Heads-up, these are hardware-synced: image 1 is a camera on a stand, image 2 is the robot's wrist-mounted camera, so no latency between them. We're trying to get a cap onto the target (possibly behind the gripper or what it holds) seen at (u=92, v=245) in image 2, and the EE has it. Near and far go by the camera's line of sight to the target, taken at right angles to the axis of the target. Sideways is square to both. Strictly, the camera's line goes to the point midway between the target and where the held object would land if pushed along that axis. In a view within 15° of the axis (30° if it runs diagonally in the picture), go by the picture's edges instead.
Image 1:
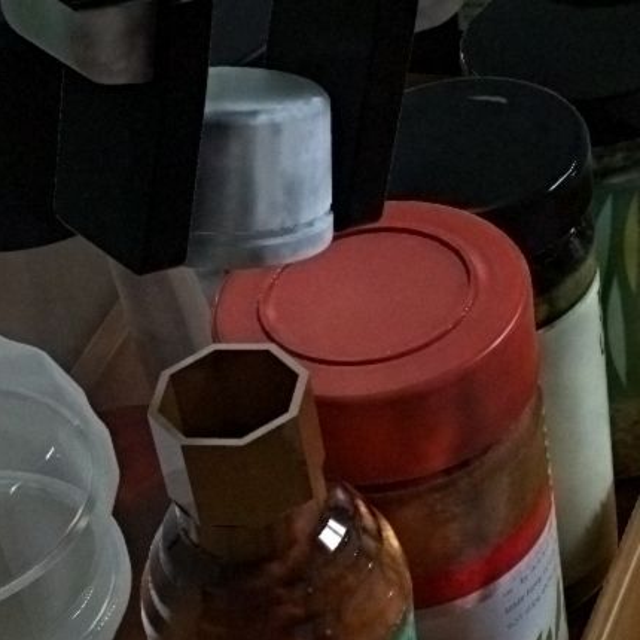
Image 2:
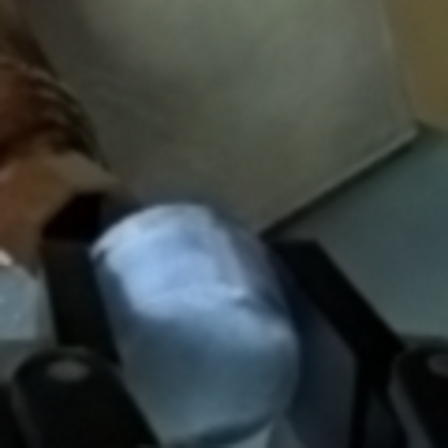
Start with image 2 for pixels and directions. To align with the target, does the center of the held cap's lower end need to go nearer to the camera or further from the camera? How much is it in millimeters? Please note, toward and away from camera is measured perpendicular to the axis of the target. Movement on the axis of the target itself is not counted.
Further, 4.8 mm

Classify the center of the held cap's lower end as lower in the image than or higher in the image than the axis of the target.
Higher

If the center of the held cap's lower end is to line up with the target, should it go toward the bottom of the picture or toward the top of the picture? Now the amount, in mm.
Down, 2.6 mm

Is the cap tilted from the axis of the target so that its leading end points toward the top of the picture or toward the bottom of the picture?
Up

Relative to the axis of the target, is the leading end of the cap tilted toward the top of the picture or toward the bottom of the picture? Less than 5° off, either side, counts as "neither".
Up

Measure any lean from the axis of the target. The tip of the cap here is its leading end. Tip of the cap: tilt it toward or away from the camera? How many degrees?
Toward, 9°

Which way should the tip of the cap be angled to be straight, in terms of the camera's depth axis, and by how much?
Toward the camera, 9°

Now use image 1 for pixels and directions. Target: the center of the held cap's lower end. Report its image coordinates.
(223, 236)

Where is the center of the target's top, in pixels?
(228, 393)

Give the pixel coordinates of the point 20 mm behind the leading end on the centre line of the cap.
(226, 89)

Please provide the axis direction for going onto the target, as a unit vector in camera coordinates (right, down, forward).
[0.22, 0.70, 0.68]

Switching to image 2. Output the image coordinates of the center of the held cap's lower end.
(173, 290)

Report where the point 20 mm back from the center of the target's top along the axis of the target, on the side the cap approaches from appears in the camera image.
(149, 292)

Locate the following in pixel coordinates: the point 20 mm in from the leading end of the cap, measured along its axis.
(200, 375)

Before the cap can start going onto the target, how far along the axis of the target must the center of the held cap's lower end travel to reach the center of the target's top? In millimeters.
30.0 mm

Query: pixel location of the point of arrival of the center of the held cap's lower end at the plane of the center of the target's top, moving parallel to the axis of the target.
(83, 218)

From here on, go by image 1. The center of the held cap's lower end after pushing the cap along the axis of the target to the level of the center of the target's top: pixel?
(258, 402)

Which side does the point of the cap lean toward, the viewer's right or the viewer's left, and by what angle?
The viewer's left, 13°

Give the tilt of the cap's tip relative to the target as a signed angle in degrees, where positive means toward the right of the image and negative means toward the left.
-13°
